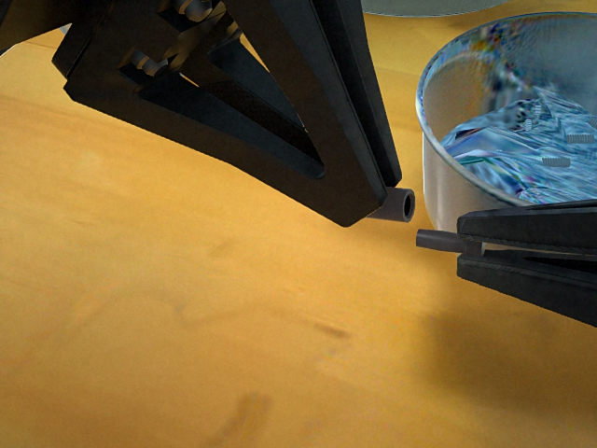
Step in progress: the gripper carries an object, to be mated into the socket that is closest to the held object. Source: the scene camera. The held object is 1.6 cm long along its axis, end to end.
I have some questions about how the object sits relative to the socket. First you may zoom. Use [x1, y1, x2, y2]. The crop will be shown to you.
[380, 160, 510, 290]
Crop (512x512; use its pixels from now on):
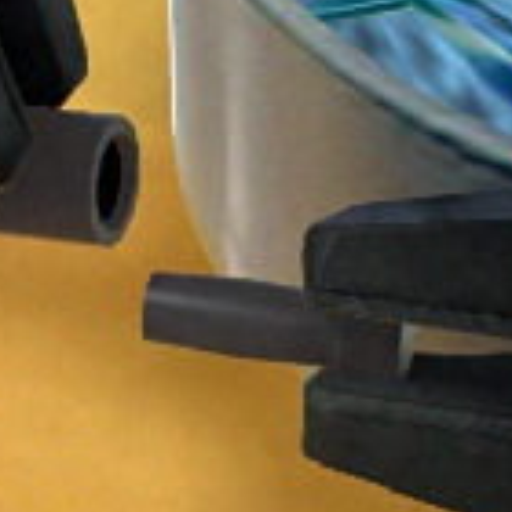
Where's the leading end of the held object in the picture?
x=150, y=306
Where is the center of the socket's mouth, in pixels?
x=114, y=181
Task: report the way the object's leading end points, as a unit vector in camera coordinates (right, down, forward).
[-0.92, -0.12, 0.38]
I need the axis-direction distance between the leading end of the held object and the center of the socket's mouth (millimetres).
3
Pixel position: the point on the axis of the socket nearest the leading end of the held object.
x=161, y=187
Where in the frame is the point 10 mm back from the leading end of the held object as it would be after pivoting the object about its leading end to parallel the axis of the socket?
x=302, y=330
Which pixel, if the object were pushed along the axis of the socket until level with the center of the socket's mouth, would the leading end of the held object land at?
x=103, y=299
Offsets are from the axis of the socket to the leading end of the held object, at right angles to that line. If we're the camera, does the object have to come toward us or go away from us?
toward us
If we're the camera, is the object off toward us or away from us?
away from us
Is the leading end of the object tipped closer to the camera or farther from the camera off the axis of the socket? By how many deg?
8.6 deg closer
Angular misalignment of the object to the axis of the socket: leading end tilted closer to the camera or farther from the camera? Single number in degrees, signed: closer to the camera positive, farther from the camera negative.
8.6
